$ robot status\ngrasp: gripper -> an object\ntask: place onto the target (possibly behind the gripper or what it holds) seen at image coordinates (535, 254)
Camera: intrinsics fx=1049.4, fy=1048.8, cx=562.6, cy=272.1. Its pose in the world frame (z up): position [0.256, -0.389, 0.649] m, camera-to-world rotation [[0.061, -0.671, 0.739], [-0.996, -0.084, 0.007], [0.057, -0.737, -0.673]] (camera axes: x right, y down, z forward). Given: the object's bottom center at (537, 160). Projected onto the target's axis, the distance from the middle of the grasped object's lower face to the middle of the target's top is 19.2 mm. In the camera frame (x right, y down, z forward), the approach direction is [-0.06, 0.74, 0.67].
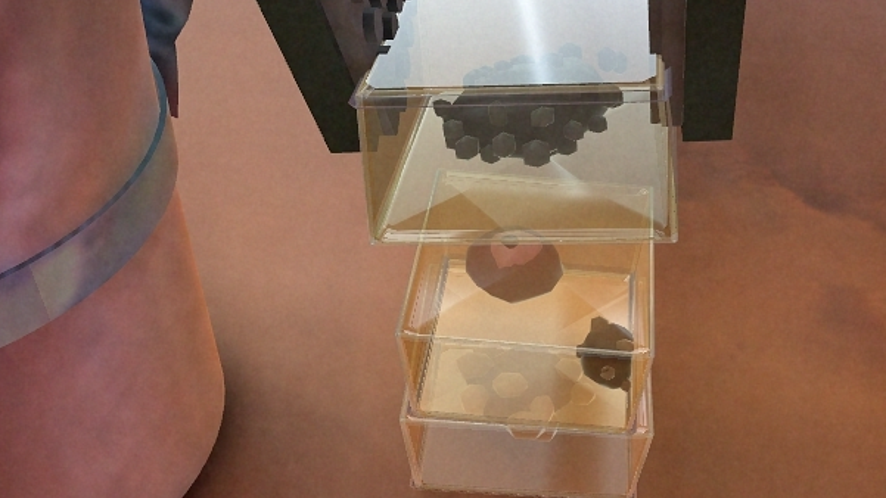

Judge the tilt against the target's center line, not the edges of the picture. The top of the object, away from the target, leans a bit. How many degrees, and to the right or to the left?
7° to the left
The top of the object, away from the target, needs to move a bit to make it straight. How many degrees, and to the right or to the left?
7° to the right
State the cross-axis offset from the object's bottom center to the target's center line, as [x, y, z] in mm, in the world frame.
[6.8, -0.1, 0.0]
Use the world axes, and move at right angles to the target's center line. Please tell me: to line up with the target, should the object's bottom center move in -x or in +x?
+x
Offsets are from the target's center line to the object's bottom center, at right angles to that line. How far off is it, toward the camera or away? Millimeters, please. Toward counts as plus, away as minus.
+6.8 mm
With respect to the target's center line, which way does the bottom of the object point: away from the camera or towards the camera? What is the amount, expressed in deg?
6° towards
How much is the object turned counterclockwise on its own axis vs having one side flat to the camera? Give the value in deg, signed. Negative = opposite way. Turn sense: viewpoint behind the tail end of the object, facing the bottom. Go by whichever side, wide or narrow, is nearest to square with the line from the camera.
-8
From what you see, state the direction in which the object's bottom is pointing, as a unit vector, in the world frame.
[-0.09, -0.13, -0.99]
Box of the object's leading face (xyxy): [368, 88, 678, 248]
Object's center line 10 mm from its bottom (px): (529, 74)
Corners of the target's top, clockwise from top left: (434, 166), (655, 185), (657, 359), (391, 337)
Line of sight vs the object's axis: 59°
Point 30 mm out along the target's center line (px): (547, 37)
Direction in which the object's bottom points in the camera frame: [0.07, 0.80, 0.60]
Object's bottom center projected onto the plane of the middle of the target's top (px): (530, 291)
